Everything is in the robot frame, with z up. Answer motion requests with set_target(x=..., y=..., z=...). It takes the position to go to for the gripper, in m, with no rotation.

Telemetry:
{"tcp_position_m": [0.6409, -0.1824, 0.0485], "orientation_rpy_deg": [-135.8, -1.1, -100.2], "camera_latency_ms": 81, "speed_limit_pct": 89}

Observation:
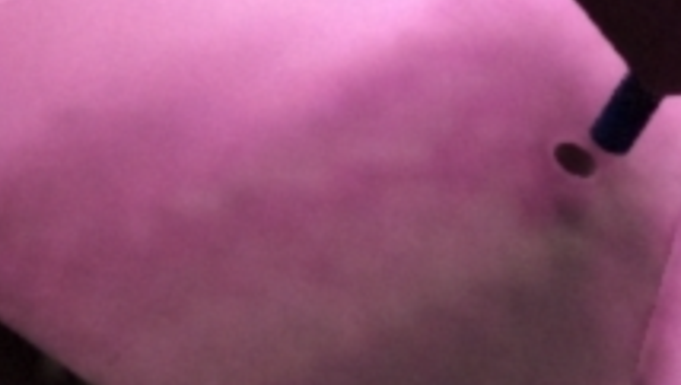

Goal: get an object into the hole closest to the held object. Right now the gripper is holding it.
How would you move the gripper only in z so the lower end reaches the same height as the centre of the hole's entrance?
set_target(x=0.6409, y=-0.1824, z=0.0392)
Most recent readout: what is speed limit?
89%
